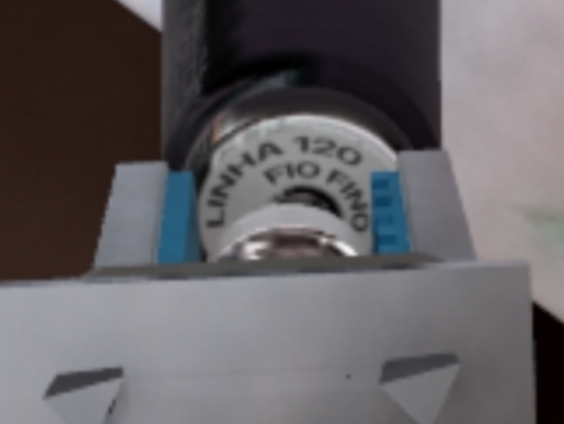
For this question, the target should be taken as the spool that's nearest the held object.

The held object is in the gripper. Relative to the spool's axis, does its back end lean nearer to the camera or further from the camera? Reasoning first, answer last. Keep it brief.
Leading end at (290, 283)
10 mm back along its center line: (289, 317)
If it were straight, that would be at (290, 334)
The difference has a component of 15.9 px nearer to the camera
At about 6.83 px/mm, that's 15.9 / 6.83 = 2.3 mm
Its back end leans asin(2.3 / 10) = 13° that way, so its leading end points further from the camera
So: nearer
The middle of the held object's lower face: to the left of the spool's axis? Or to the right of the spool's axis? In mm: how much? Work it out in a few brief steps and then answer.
Leading end at (290, 283), spool at (301, 219)
Gap along the axis ≈ 13.0 mm
Pushed straight on, it lands at (289, 222)
Its miss has a component of 12.0 px to the left
Scale that way ≈ 7.78 px/mm
Offset = 12.0 / 7.78 = 1.5 mm
So: left, 1.5 mm
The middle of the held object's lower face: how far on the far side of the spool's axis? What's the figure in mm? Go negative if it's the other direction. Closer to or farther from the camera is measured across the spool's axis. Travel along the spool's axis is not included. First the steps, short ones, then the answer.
Leading end at (290, 283), spool at (301, 219)
Gap along the axis ≈ 13.0 mm
Pushed straight on, it lands at (289, 222)
Its miss has a component of 2.7 px further from the camera
Scale that way ≈ 6.43 px/mm
Offset = 2.7 / 6.43 = 0.4 mm
So: +0.4
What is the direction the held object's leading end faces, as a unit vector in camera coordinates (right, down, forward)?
[0.02, -0.32, 0.95]
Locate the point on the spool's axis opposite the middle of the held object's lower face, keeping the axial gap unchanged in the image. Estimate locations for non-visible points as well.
(302, 280)
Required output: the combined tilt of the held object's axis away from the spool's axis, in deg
13°
